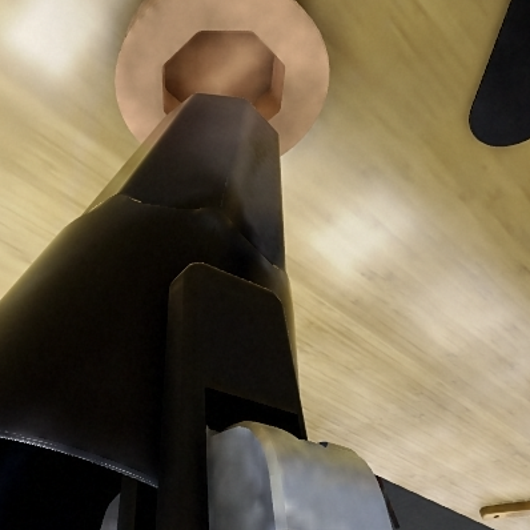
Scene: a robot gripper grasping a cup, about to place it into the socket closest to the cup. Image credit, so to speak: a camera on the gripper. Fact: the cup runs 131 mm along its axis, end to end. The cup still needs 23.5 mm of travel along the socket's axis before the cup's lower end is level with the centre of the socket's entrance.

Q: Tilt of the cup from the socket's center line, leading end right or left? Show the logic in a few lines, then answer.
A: Leading end at (218, 145)
50 mm back along its center line: (191, 226)
If it were straight, that would be at (230, 229)
The difference has a component of 37.8 px left
At about 3.02 px/mm, that's 37.8 / 3.02 = 12.5 mm
Its back end leans asin(12.5 / 50) = 14° that way, so its leading end points right
Answer: right

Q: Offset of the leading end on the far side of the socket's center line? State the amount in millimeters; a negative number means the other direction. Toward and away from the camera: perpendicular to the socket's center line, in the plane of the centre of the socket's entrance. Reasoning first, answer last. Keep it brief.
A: Leading end at (218, 145), socket at (223, 89)
Gap along the axis ≈ 23.5 mm
Pushed straight in, it lands at (214, 118)
Its miss has a component of 27.5 px away from the camera
Scale that way ≈ 1.88 px/mm
Offset = 27.5 / 1.88 = 14.6 mm
Answer: 14.6

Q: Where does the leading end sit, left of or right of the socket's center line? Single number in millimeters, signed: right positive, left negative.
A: -6.1

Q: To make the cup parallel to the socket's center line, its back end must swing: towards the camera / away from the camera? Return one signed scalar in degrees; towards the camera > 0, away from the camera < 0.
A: -3
